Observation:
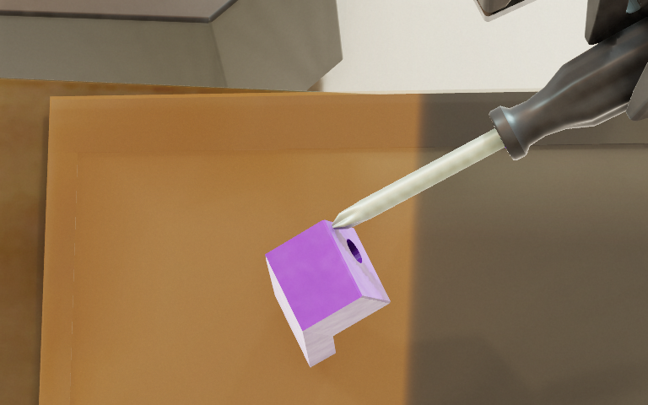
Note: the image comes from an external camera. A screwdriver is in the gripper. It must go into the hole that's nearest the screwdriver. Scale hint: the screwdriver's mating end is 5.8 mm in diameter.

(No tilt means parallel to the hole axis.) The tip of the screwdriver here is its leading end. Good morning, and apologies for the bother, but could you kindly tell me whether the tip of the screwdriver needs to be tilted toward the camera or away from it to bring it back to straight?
Away

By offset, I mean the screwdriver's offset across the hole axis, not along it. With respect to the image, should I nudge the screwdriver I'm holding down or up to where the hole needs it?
down

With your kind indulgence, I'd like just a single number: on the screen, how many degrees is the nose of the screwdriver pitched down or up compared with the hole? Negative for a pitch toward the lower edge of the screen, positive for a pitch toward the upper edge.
+3°

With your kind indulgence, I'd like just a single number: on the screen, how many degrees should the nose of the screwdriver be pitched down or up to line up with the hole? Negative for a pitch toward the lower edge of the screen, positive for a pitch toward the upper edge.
-3°

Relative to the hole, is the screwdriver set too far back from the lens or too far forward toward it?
Too far forward toward the lens, 7.6 mm.
